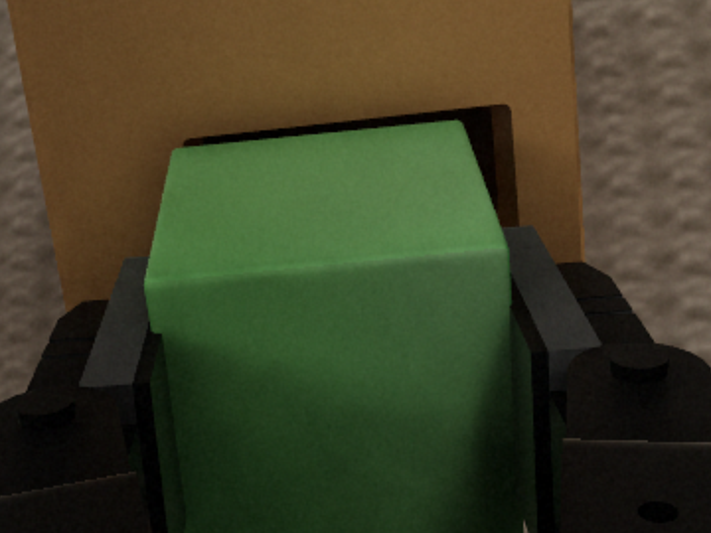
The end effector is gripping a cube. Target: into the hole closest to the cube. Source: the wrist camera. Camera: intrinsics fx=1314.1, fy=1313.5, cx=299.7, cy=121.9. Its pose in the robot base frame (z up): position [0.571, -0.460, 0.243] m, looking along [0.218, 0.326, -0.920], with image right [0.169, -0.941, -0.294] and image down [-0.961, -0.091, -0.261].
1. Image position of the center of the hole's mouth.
(362, 271)
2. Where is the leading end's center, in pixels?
(330, 262)
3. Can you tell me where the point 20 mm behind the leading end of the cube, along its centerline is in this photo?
(336, 342)
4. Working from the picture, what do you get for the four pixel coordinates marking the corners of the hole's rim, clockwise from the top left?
(181, 139), (510, 103), (531, 395), (225, 426)
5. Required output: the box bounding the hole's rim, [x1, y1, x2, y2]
[181, 103, 531, 426]
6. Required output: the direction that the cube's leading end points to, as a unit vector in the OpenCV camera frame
[-0.01, -0.35, 0.94]
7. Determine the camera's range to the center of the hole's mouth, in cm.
17.1 cm
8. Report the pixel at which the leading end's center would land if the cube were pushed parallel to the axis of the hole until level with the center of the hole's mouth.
(329, 258)
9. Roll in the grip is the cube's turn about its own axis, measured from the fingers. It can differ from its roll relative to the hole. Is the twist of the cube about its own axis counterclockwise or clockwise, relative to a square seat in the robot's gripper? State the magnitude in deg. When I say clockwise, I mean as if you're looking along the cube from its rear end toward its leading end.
Counterclockwise, 1 degree
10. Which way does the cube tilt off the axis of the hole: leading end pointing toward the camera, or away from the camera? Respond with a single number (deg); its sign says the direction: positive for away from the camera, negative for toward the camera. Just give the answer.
-2
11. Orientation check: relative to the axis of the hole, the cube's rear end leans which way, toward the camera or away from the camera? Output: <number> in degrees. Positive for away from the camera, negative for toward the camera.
+2
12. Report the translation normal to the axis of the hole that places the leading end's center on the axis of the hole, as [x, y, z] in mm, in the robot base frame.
[-0.9, -3.9, -2.2]
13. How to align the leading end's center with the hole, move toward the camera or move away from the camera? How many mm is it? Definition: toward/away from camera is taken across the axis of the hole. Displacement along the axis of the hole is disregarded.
Away, 2 mm
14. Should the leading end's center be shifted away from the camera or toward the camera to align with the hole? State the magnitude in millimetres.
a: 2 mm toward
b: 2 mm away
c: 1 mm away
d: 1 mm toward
b
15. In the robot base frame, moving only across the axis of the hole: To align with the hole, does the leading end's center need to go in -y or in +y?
-y
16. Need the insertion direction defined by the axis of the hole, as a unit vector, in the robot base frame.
[0.51, 0.34, -0.79]
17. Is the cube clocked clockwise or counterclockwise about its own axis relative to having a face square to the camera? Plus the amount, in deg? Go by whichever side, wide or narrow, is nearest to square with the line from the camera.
Counterclockwise, 1 degree
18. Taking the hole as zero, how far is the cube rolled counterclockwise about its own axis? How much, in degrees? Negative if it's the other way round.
-1
